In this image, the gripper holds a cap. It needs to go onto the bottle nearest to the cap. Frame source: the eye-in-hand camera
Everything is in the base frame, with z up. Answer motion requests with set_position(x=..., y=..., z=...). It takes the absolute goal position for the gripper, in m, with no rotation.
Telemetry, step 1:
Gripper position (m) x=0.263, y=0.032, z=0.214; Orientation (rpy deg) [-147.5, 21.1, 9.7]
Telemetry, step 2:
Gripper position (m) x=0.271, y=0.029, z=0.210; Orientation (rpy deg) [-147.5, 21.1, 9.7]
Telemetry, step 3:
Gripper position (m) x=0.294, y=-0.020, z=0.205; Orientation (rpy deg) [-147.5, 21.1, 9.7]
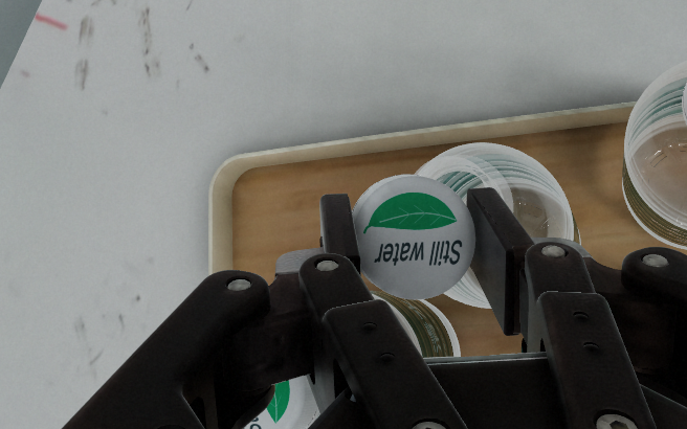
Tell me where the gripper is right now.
x=0.294, y=-0.020, z=0.205

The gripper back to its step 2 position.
set_position(x=0.271, y=0.029, z=0.210)

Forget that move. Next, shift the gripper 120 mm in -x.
set_position(x=0.174, y=-0.020, z=0.205)
